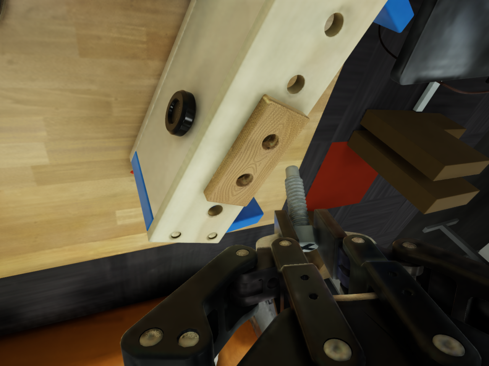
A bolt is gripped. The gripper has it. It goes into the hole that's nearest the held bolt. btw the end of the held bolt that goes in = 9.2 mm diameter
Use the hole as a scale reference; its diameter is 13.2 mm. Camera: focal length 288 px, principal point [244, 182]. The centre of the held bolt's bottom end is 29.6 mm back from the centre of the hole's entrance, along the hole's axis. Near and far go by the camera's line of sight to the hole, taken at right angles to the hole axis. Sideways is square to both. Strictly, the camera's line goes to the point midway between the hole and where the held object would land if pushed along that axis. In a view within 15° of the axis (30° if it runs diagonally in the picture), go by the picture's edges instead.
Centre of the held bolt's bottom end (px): [291, 168]
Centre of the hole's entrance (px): [270, 142]
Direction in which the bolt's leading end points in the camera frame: [-0.04, -0.86, 0.50]
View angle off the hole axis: 46°
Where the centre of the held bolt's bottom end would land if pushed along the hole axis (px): [270, 142]
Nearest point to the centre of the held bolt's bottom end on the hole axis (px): [291, 168]

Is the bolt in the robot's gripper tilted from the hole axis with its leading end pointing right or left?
Right

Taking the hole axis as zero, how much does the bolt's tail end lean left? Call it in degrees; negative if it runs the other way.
25

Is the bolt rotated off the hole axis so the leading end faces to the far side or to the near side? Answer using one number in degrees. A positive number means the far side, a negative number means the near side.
-2
